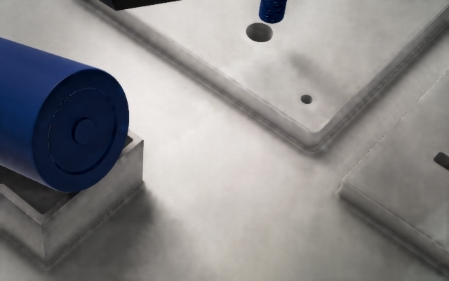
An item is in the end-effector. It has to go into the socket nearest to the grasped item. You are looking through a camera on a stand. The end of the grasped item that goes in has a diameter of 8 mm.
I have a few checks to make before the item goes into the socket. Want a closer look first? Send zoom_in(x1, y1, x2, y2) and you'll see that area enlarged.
zoom_in(210, 0, 310, 100)
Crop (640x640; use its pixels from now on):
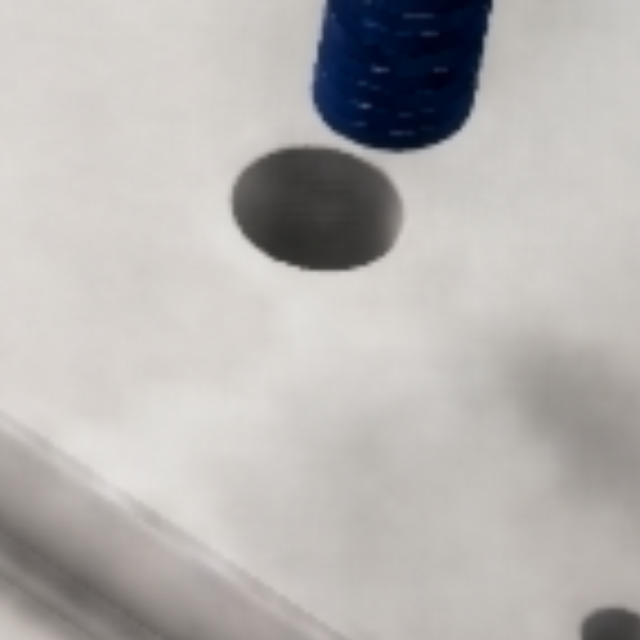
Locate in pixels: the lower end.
(392, 100)
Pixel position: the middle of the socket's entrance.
(319, 207)
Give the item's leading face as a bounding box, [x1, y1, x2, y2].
[311, 45, 472, 155]
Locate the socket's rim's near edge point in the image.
(308, 267)
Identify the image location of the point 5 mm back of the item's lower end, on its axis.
(404, 24)
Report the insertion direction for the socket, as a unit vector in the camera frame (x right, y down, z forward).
[-0.09, 0.63, 0.77]
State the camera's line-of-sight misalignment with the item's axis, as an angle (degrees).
47.9
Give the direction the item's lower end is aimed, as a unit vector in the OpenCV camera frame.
[-0.09, 0.63, 0.77]
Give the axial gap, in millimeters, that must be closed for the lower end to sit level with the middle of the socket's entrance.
10.4 mm
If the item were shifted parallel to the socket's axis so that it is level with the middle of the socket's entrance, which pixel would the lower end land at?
(366, 249)
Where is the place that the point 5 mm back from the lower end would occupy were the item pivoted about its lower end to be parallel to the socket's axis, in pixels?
(404, 25)
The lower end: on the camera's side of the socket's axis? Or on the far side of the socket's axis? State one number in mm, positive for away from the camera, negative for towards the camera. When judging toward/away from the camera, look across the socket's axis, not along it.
-2.5
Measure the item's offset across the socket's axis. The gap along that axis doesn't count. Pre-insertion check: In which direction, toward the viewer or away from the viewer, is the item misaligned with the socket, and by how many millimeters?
Toward the viewer, 2.5 mm
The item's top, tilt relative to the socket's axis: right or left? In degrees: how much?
0.2° right
